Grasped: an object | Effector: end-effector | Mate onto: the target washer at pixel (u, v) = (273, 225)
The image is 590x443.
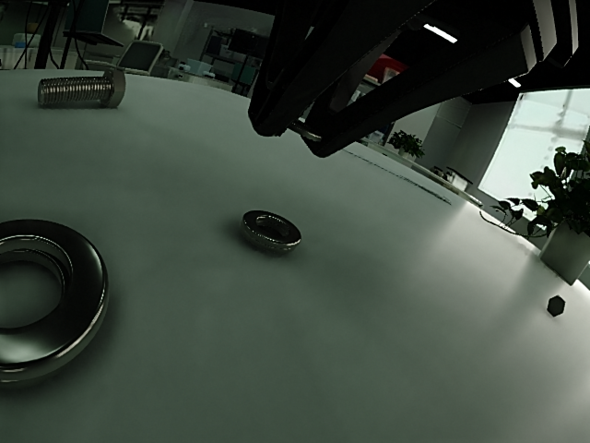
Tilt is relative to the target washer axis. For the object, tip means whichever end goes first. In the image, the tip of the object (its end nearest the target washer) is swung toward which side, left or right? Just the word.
left

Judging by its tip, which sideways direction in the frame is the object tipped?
Left

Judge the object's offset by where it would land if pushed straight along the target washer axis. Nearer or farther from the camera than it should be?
farther

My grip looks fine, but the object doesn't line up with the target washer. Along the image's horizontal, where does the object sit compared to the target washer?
To the left of it.

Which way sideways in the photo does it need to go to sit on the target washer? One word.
right

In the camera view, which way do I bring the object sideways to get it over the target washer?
To the right

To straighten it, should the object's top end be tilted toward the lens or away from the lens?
Away from the lens, 2 degrees.
